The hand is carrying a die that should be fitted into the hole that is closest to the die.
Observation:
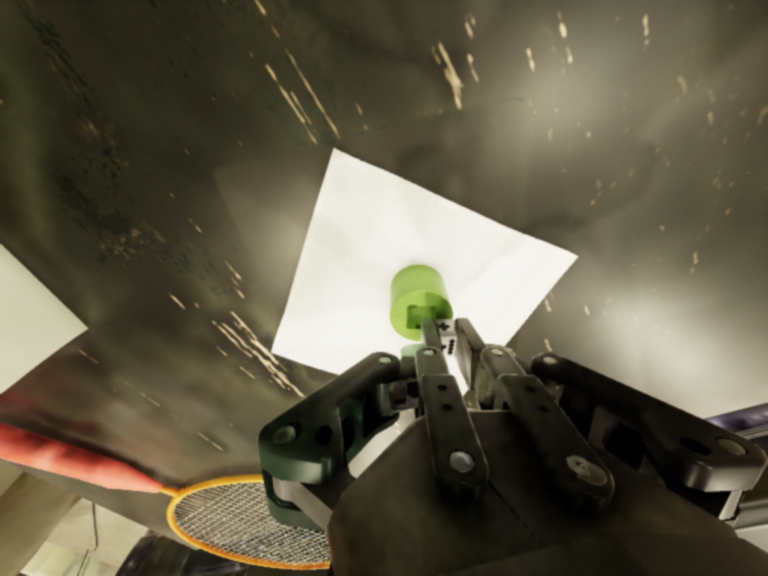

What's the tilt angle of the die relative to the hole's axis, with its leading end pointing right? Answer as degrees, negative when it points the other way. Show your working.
Leading end at [440, 328]
10 mm back along its center line: [442, 340]
If it were straight, that would be at [442, 340]
The difference has a component of 0.2 px right
At about 1.78 px/mm, that's 0.2 / 1.78 = 0.1 mm
Its back end leans asin(0.1 / 10) = 1° that way, so its leading end points left
So: -1
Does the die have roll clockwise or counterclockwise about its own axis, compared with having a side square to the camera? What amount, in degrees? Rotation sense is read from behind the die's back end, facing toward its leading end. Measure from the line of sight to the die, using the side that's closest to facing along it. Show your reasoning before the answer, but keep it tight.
Across its leading end, its midline runs from [426, 328] to [453, 329]
Square to the camera, that would run from [427, 331] to [453, 326]
So it's rolled about 17° clockwise
So: 17° clockwise
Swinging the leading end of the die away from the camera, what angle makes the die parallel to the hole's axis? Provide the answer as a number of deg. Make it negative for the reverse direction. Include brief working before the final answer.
Leading end at [440, 328]
10 mm back along its center line: [442, 340]
If it were straight, that would be at [442, 340]
The difference has a component of 0.1 px closer to the camera
At about 1.34 px/mm, that's 0.1 / 1.34 = 0.1 mm
Its back end leans asin(0.1 / 10) = 1° that way, so its leading end points farther from the camera
So: -1
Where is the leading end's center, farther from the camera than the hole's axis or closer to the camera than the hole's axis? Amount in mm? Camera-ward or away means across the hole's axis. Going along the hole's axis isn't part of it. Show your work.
Leading end at [440, 328], hole at [421, 317]
Gap along the axis ≈ 2.6 mm
Pushed straight in, it lands at [439, 326]
Its miss has a component of 11.2 px farther from the camera
Scale that way ≈ 1.32 px/mm
Offset = 11.2 / 1.32 = 8.5 mm
So: 8.5 mm farther
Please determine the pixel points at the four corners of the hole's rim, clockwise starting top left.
[407, 305], [437, 305], [434, 329], [406, 328]
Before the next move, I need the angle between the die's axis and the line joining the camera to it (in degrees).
40
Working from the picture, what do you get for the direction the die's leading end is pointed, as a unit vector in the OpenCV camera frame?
[0.02, -0.51, 0.86]
